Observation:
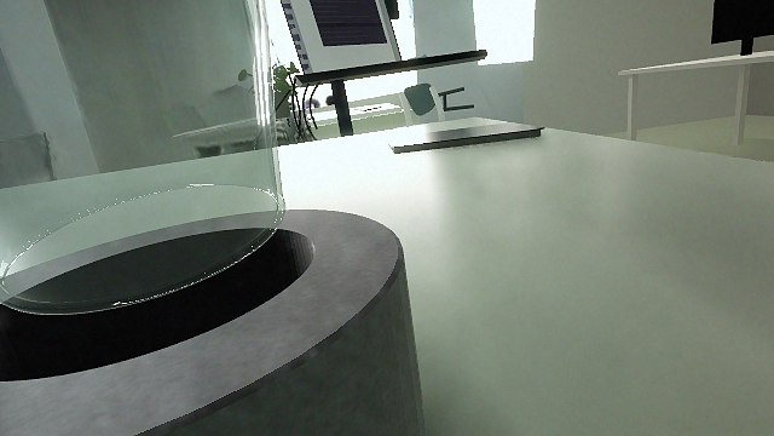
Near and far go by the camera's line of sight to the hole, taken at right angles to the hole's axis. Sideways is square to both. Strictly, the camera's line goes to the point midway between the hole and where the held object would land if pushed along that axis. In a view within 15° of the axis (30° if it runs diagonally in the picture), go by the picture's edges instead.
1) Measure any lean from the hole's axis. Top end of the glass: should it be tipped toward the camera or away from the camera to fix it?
away

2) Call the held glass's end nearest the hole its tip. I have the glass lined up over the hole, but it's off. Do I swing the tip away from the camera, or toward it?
Toward the camera.

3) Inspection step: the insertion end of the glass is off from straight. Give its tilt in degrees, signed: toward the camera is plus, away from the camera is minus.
-9.7°

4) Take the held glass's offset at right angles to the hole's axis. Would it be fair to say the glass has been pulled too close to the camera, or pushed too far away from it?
pushed

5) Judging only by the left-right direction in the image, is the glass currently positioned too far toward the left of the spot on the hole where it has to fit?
No

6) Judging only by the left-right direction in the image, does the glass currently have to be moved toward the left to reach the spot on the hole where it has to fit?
Yes

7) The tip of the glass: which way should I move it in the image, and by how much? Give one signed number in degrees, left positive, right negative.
2.9°

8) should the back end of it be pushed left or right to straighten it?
right
